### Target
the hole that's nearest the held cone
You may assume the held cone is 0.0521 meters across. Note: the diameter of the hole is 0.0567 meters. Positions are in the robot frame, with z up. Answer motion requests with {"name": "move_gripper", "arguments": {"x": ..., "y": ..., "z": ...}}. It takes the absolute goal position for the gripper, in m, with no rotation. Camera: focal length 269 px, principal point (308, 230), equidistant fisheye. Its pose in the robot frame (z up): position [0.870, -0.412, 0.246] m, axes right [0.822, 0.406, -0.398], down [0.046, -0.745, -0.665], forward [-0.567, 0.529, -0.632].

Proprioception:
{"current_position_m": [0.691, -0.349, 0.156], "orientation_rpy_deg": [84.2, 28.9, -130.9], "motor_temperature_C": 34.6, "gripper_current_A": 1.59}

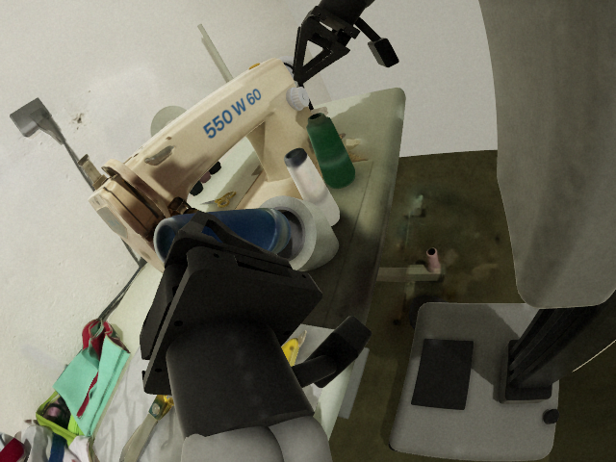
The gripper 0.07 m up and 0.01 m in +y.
{"name": "move_gripper", "arguments": {"x": 0.691, "y": -0.339, "z": 0.226}}
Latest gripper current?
1.59 A
